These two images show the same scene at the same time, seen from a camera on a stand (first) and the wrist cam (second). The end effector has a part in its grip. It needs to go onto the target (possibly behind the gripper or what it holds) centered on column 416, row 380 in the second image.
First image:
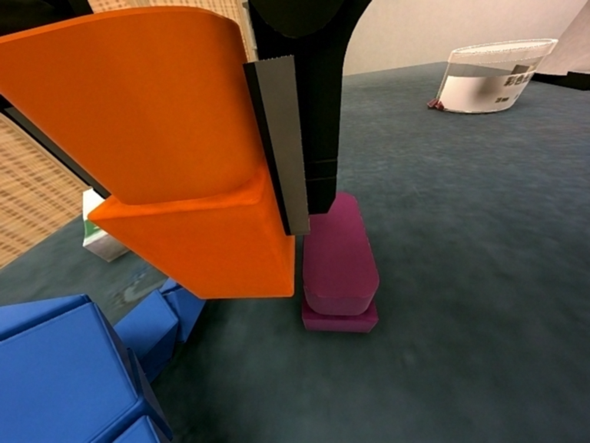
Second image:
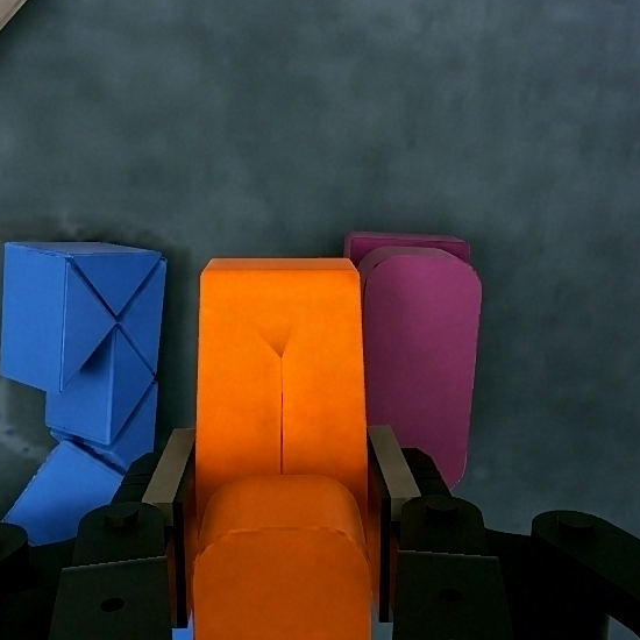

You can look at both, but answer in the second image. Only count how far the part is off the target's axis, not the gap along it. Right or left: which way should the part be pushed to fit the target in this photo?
It should be pushed to the right.

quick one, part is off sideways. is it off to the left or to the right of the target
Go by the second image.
to the left

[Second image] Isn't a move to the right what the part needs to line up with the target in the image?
Yes

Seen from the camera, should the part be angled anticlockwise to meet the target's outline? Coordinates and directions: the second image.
No

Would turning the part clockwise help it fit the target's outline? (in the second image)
Yes.
